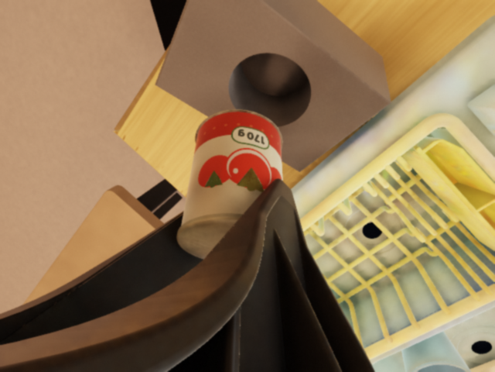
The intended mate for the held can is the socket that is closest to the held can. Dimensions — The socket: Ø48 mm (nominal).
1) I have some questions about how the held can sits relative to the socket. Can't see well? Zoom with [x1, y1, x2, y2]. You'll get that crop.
[100, 10, 360, 270]
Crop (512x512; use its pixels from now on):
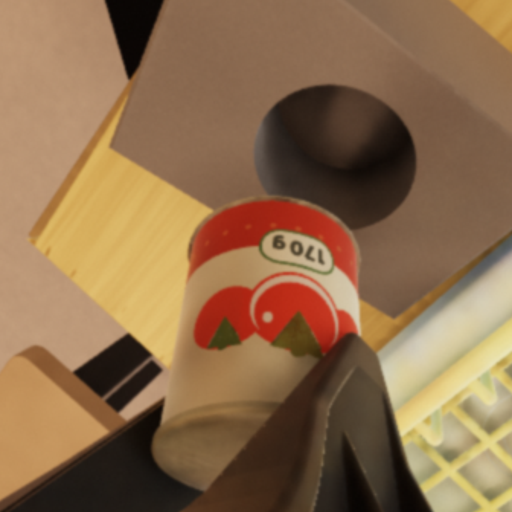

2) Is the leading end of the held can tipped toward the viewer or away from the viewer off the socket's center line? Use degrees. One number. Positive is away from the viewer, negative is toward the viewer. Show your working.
Leading end at (274, 263)
30 mm back along its center line: (268, 355)
If it were straight, that would be at (247, 348)
The difference has a component of 1.8 px away from the viewer
At about 2.46 px/mm, that's 1.8 / 2.46 = 0.7 mm
Its tail end leans asin(0.7 / 30) = 1° that way, so its leading end points toward the viewer
Final answer: -1

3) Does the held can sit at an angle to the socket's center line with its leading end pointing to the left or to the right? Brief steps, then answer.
Leading end at (274, 263)
30 mm back along its center line: (268, 355)
If it were straight, that would be at (247, 348)
The difference has a component of 22.4 px to the right
At about 4.17 px/mm, that's 22.4 / 4.17 = 5.4 mm
Its tail end leans asin(5.4 / 30) = 10° that way, so its leading end points to the left
Final answer: Left

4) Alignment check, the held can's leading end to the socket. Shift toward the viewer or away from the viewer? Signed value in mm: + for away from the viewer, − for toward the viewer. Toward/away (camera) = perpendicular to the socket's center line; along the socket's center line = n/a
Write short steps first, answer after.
Leading end at (274, 263), socket at (333, 165)
Gap along the axis ≈ 34.3 mm
Pushed straight in, it lands at (298, 188)
Its miss has a component of 32.0 px away from the viewer
Scale that way ≈ 2.82 px/mm
Offset = 32.0 / 2.82 = 11.3 mm
Final answer: -11.3

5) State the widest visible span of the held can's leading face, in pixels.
173 px

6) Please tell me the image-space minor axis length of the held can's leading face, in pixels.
120 px

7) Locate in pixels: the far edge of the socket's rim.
(313, 226)

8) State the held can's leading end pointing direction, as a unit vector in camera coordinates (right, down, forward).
[0.03, -0.82, 0.57]

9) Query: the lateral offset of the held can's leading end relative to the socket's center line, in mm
14.0 mm
